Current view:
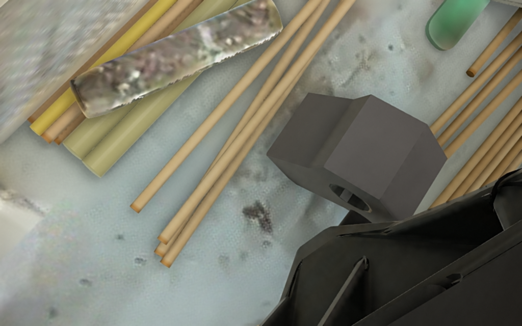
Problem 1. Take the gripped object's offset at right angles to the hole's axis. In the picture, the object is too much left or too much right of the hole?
Too much right
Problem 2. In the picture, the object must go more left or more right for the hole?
More left
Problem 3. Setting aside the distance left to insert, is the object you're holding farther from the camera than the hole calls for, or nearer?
Nearer
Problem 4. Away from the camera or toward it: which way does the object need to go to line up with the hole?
away
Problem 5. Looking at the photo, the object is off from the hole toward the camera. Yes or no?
Yes
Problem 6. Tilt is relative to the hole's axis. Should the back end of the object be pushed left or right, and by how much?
Right, 5°
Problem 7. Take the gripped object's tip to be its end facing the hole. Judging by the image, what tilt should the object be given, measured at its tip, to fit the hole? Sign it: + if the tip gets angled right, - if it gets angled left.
-5°
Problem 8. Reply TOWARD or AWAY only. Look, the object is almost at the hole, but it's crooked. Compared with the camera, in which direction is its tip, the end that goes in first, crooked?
TOWARD
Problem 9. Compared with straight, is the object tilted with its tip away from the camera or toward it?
It's tilted with its tip toward the camera.
